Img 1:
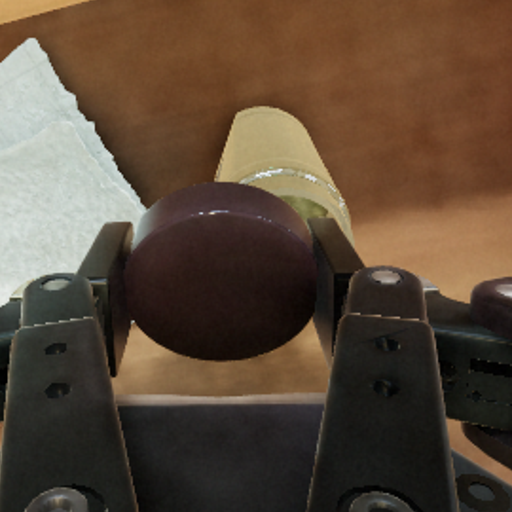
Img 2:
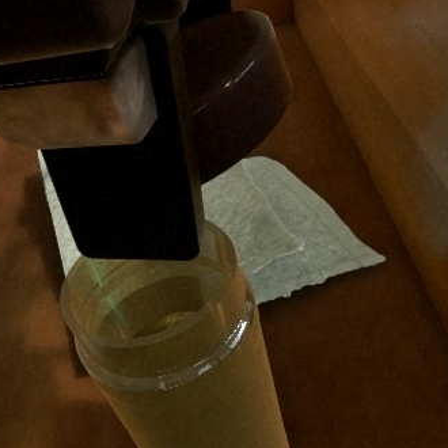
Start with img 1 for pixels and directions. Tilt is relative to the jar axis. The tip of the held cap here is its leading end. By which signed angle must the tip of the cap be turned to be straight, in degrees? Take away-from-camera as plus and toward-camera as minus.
+11°

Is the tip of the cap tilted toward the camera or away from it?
toward

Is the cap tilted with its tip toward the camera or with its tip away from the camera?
It's tilted 11° with its tip toward the camera.

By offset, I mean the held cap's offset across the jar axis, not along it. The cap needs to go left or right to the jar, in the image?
Right

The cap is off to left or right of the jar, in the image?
Left

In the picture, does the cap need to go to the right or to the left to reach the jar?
It needs to go to the right.

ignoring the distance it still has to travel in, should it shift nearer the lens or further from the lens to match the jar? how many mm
further from the lens, 11 mm

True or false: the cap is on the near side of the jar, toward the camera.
True
